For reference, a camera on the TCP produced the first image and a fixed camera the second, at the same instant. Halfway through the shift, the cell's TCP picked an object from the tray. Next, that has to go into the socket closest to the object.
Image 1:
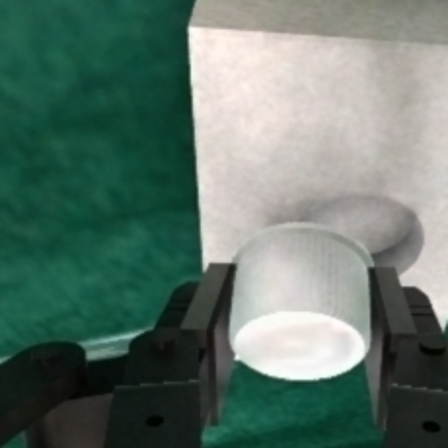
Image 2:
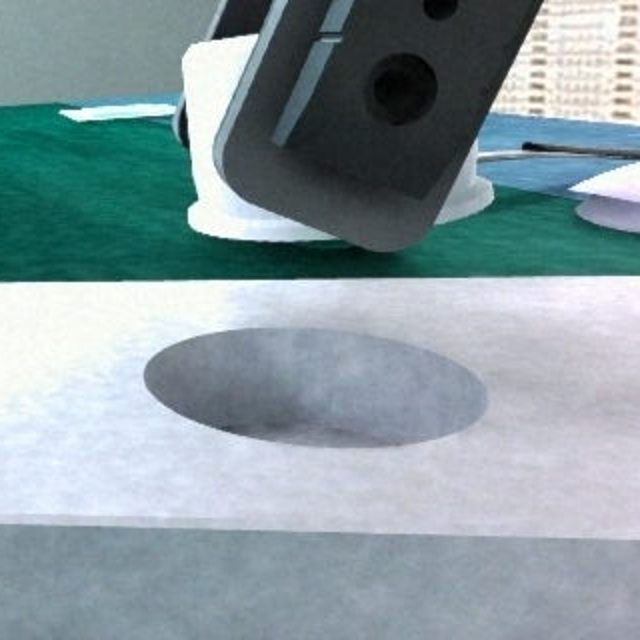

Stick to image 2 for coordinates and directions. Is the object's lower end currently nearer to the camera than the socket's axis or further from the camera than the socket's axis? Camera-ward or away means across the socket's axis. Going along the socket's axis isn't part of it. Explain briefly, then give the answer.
Image 2: leading end at (332, 207), socket at (306, 377)
Image 1: leading end at (302, 269), socket at (357, 243)
Let g be the gap along the axis, d the offset away from image 2's camera, and s the offset to the right in image 2
s ≈ 2.5 mm
In image 2 it looks 20.7 mm out along the axis: 0.94 g + 0.35 d = 20.7
In image 1 it looks -13.8 mm across the axis (right is positive): -0.93 d + 0.37 s = -13.8
Solving: g = 16.1 mm, d = 15.8 mm
So: further

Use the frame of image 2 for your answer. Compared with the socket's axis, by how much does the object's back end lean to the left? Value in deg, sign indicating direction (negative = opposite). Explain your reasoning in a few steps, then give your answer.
Leading end at (332, 207)
10 mm back along its center line: (325, 126)
If it were straight, that would be at (334, 126)
The difference has a component of 9.3 px to the left
At about 8.82 px/mm, that's 9.3 / 8.82 = 1.1 mm
Its back end leans asin(1.1 / 10) = 6° that way, so its leading end points to the right
So: 6

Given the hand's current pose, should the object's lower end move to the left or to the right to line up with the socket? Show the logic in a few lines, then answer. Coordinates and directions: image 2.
Leading end at (332, 207), socket at (306, 377)
Gap along the axis ≈ 16.2 mm
Pushed straight in, it lands at (330, 334)
Its miss has a component of 22.8 px to the right
Scale that way ≈ 8.99 px/mm
Offset = 22.8 / 8.99 = 2.5 mm
So: left

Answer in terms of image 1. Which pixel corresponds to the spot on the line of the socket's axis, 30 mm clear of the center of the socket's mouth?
(363, 332)

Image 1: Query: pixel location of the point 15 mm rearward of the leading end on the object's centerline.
(300, 321)

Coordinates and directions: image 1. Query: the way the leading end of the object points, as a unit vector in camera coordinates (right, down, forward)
[0.02, -0.77, 0.64]

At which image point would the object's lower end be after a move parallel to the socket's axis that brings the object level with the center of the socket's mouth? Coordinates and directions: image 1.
(303, 224)
